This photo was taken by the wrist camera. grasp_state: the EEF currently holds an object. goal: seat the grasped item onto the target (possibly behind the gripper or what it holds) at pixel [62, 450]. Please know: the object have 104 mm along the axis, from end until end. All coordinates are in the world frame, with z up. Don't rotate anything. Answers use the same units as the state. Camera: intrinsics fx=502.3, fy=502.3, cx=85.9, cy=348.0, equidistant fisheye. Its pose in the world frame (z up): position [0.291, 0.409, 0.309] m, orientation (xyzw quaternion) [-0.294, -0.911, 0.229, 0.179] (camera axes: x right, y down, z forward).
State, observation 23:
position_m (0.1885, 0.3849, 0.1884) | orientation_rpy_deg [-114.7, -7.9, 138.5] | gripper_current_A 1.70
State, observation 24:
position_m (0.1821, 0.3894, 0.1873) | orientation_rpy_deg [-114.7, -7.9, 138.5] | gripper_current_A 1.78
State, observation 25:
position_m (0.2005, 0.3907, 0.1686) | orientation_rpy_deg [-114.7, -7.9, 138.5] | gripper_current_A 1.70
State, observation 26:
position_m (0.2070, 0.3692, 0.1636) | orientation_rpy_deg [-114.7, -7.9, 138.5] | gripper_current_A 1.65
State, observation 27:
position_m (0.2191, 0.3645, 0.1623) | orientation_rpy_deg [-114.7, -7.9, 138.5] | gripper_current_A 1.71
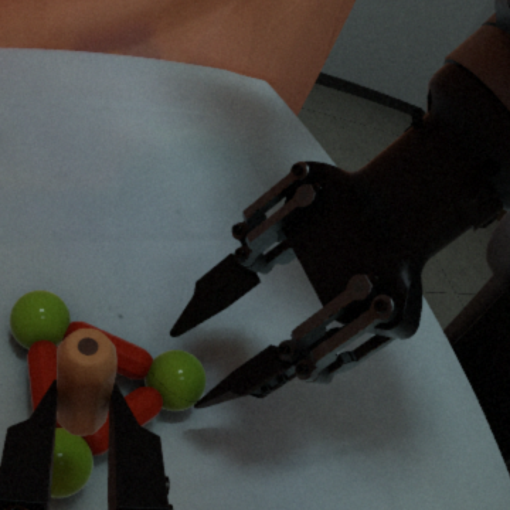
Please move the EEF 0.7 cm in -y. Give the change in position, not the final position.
(0.0000, -0.0070, 0.0000)
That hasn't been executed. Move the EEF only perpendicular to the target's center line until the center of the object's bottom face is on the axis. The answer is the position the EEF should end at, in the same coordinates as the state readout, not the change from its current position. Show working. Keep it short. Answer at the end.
Now at (0.2191, 0.3645, 0.1623)
Move by (-0.0002, -0.0059, 0.0000)
x: 0.2191 - 0.0002 = 0.2189
y: 0.3645 - 0.0059 = 0.3586
z: 0.1623 + 0.0000 = 0.1623
So: (0.2189, 0.3586, 0.1623)
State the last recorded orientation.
[-114.7, -7.9, 138.5]
